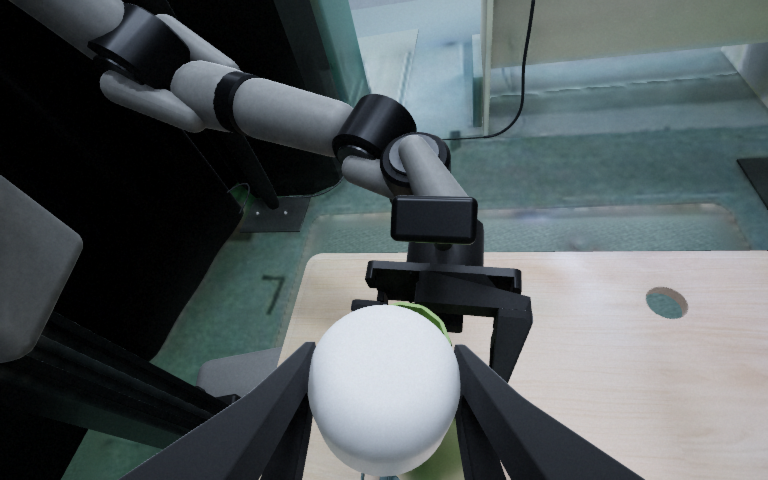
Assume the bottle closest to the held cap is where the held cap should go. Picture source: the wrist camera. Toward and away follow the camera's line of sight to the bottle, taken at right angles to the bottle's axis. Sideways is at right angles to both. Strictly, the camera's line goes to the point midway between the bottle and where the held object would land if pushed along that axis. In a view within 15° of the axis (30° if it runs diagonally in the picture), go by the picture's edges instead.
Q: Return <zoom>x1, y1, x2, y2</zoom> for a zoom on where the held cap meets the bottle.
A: <zoom>210, 160, 530, 480</zoom>
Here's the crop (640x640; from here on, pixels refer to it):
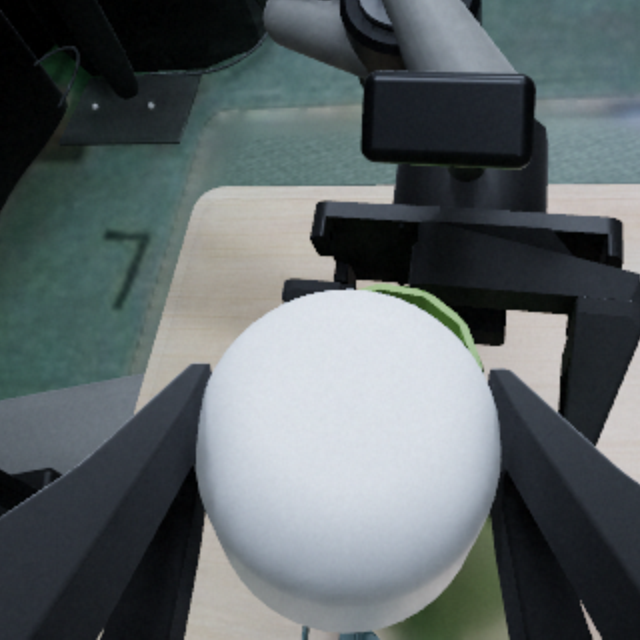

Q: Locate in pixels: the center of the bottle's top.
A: [380, 372]

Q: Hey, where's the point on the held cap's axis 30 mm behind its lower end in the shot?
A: [351, 403]

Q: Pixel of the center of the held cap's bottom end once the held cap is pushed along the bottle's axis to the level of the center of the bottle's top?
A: [355, 490]

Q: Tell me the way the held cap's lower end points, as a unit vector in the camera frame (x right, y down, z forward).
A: [-0.02, 0.64, 0.77]

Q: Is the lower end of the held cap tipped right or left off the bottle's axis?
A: Left

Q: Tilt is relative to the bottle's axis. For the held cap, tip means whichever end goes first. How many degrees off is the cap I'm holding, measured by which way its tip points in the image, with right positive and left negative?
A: -12°

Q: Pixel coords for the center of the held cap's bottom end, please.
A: [346, 476]

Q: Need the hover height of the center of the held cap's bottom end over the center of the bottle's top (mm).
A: 8.6 mm

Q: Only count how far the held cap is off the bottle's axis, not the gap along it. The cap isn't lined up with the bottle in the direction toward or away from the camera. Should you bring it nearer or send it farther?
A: Farther

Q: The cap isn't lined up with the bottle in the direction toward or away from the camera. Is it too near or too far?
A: Too near

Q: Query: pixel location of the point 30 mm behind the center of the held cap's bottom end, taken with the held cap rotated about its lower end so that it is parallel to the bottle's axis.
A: [304, 412]
